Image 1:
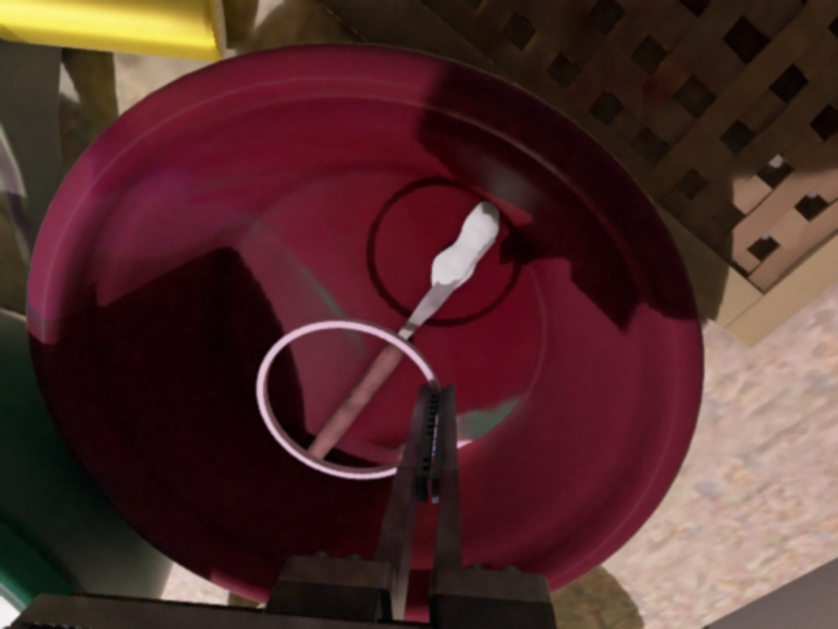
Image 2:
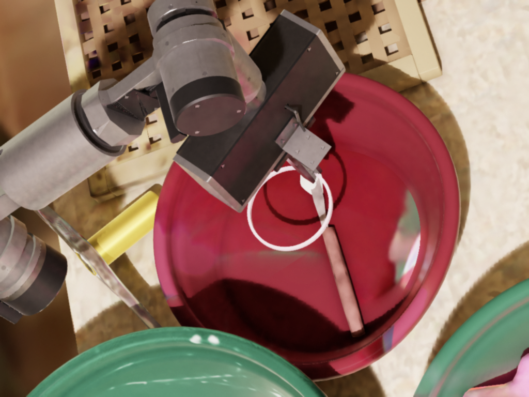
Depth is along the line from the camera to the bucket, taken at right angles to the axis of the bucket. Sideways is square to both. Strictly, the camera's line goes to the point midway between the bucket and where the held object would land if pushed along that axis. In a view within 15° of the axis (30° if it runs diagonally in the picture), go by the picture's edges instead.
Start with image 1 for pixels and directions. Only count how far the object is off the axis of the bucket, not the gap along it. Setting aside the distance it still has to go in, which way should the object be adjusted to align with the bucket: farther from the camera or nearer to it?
Farther
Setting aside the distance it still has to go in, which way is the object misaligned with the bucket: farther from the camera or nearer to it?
Nearer
